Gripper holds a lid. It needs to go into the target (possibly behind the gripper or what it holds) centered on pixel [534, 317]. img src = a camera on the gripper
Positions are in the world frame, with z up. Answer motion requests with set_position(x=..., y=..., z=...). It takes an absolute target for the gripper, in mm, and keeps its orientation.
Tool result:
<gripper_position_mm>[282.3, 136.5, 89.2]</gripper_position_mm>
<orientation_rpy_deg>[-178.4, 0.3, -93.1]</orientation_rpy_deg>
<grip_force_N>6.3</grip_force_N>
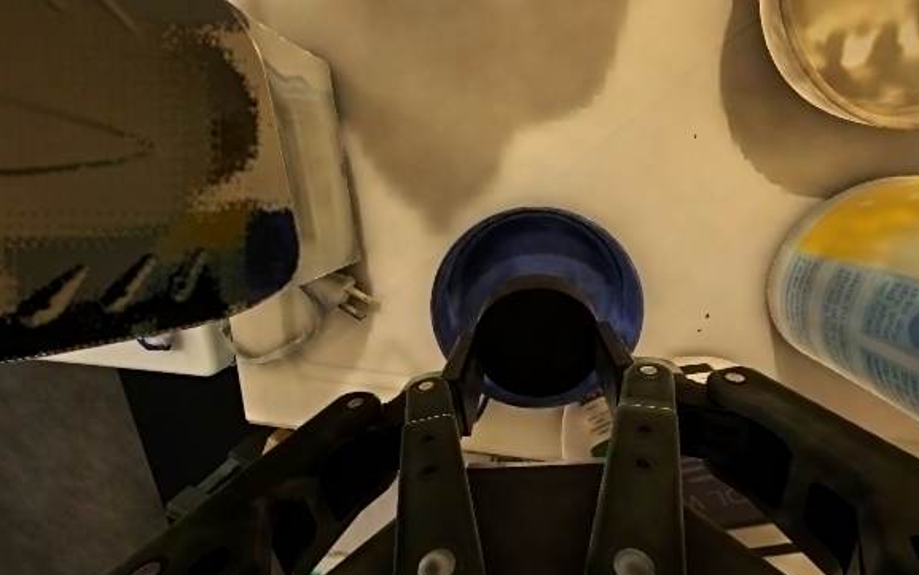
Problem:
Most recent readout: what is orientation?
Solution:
[-178.4, 0.3, -93.1]
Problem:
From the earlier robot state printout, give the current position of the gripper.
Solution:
[282.3, 136.5, 89.2]
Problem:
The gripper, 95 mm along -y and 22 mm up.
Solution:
set_position(x=282.3, y=41.5, z=111.2)
